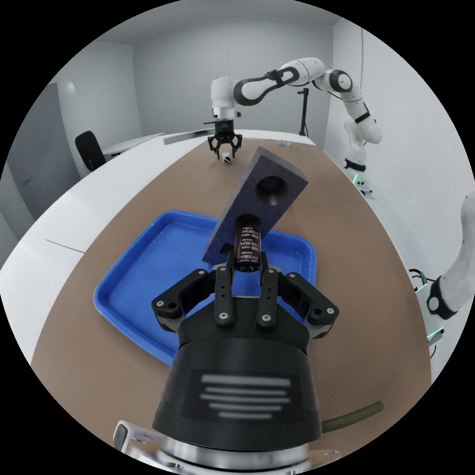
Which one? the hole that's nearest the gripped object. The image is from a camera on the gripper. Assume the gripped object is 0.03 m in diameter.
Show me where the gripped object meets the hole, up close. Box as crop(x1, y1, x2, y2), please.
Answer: crop(210, 210, 310, 310)
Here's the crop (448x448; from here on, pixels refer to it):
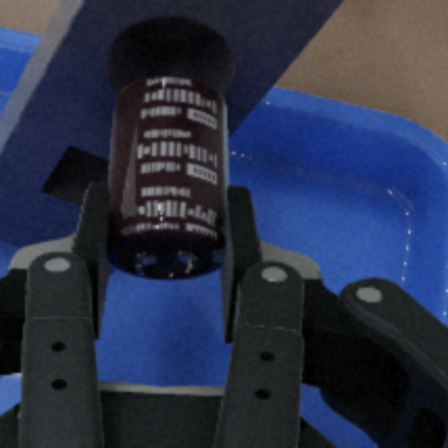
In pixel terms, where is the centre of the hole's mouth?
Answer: (170, 69)
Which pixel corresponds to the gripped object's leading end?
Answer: (170, 106)
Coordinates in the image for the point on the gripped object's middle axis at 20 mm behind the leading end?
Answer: (168, 171)
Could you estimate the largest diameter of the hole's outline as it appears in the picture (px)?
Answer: 130 px
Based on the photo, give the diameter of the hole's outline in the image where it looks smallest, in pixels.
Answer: 99 px
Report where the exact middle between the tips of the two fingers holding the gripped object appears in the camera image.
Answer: (167, 215)
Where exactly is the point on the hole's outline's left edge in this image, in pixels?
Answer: (104, 66)
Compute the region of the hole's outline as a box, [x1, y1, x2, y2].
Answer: [105, 16, 235, 116]
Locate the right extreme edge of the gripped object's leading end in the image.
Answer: (226, 108)
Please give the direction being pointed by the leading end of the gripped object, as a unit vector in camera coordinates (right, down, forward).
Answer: [0.06, -0.83, 0.55]
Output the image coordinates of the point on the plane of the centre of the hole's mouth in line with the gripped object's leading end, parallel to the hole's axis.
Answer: (171, 90)
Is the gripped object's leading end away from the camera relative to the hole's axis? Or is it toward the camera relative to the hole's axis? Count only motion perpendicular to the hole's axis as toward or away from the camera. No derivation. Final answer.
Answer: Away
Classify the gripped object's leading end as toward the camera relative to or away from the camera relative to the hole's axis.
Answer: Away
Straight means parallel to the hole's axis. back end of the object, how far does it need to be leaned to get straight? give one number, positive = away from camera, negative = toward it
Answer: -12°
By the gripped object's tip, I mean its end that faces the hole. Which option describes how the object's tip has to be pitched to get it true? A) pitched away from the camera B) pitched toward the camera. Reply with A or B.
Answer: A
